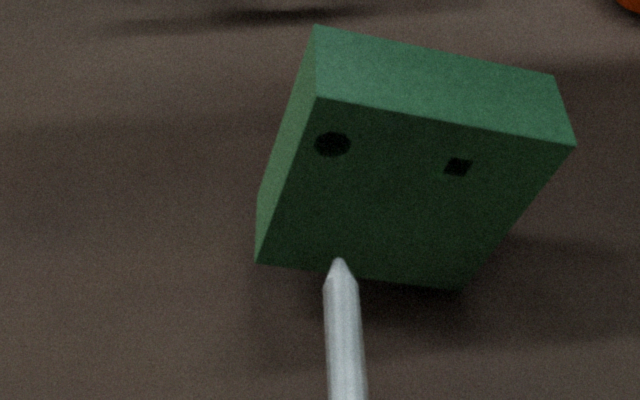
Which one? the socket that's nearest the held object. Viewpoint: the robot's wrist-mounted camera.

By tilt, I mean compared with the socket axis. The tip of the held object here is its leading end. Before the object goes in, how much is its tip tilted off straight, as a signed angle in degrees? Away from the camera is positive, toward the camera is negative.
+4°
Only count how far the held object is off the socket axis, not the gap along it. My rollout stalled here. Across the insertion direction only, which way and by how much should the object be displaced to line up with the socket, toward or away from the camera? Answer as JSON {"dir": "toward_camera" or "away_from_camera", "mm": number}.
{"dir": "toward_camera", "mm": 2.7}
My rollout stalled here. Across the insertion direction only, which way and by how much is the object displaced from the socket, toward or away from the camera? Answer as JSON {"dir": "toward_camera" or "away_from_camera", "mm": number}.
{"dir": "away_from_camera", "mm": 2.7}
